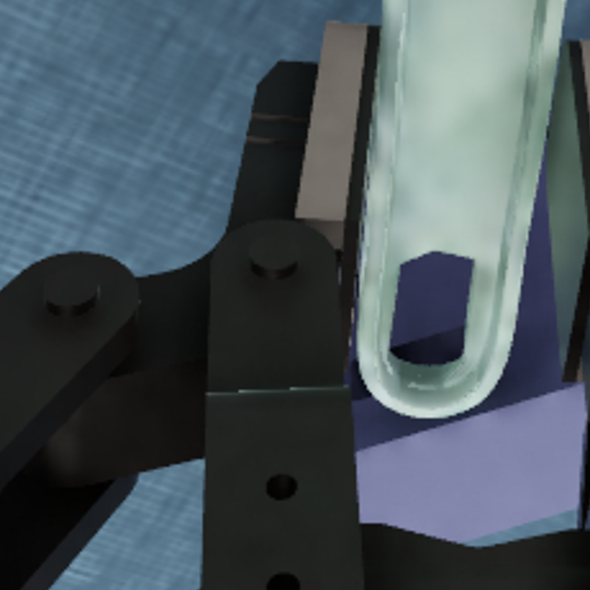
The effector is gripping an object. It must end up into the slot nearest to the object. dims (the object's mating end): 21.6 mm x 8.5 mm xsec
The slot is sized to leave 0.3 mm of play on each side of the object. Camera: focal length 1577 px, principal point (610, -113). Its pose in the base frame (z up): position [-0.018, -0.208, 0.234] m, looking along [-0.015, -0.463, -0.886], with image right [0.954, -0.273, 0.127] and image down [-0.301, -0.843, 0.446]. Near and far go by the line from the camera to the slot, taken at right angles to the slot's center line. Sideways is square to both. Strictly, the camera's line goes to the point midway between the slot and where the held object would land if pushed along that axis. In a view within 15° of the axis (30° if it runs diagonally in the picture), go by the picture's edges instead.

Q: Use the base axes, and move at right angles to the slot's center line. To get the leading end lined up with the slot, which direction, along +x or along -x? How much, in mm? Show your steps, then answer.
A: Move right ≈ 1.5 mm, along [0.96, 0.00, -0.28]
Move farther from the camera ≈ 10.4 mm, along [-0.28, 0.00, -0.96]
x: 1.5 × 0.96 + 10.4 × -0.28 = -1.5 mm
Answer: 1.5 mm -x

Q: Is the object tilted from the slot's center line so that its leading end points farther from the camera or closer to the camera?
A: Farther

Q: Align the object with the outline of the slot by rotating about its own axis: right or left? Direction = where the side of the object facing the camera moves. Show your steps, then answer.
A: Across its leading end, its midline runs from (390, 397) to (461, 400)
Matched to the slot, that would run from (390, 399) to (461, 399)
So it's rolled about 2° left
Answer: Right

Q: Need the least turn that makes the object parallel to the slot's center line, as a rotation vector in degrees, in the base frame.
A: [-3, 0, 23]

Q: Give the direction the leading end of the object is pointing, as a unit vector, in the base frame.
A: [-0.39, -0.92, -0.05]

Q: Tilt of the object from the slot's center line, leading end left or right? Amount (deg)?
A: 21° left

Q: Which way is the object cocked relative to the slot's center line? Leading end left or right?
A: Left

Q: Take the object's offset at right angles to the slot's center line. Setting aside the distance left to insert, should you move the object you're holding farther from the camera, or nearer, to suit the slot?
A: Farther

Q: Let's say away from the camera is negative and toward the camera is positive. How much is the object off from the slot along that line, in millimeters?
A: +10.4 mm

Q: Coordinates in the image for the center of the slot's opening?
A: (419, 360)

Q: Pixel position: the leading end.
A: (426, 399)

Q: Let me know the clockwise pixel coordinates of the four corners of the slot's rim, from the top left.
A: (350, 359), (487, 318), (490, 361), (348, 403)

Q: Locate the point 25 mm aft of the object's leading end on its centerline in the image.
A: (439, 268)

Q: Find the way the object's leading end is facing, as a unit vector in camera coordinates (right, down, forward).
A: [-0.13, 0.87, 0.48]

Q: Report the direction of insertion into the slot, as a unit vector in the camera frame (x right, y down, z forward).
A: [0.27, 0.84, 0.46]

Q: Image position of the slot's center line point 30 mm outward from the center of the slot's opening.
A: (349, 211)

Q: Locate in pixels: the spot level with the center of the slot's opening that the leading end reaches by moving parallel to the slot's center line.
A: (430, 408)

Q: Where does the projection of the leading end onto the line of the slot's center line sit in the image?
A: (415, 351)

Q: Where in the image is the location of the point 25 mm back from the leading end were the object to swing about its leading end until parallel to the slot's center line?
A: (366, 272)
